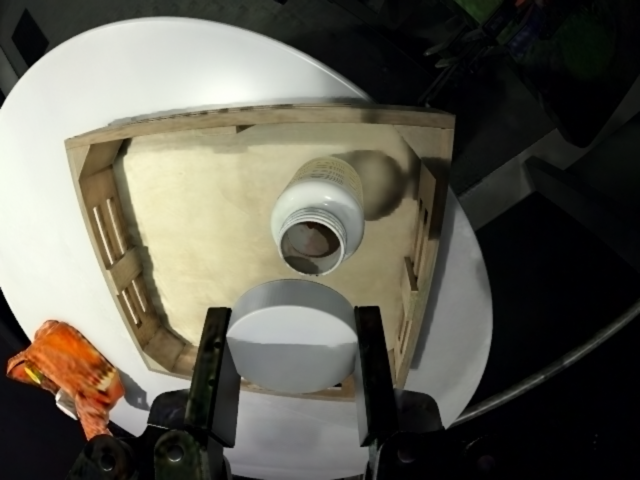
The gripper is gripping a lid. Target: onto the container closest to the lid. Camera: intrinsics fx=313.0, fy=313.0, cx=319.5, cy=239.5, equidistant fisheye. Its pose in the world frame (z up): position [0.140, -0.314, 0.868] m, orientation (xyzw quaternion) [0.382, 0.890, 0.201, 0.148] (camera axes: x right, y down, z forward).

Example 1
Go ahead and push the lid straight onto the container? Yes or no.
No. Tilt the lid's back end 8° left, pivoting on its leading end. Shift the lid 1.9 mm left and 12.3 mm to the far side. Then push it straight on.
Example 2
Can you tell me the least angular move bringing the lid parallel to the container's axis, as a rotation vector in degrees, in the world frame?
[6, 5, 0]
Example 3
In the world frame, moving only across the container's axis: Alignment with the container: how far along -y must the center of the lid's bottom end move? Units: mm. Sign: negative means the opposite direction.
-4.2
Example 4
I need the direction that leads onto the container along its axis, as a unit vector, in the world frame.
[0.00, 0.00, -1.00]
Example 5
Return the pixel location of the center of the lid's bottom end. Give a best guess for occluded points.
[293, 329]
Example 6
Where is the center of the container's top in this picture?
[310, 248]
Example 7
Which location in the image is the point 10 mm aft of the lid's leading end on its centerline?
[292, 354]
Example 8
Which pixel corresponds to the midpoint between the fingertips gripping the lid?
[294, 323]
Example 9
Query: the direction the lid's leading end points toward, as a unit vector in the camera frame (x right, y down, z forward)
[-0.03, -0.49, 0.87]
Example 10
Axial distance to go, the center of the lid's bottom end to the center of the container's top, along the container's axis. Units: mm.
70.2 mm
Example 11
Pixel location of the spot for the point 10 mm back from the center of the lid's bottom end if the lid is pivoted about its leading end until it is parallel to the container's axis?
[287, 353]
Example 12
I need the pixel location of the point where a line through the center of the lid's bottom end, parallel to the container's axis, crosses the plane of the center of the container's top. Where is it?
[319, 229]
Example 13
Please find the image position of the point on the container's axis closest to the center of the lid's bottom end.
[281, 352]
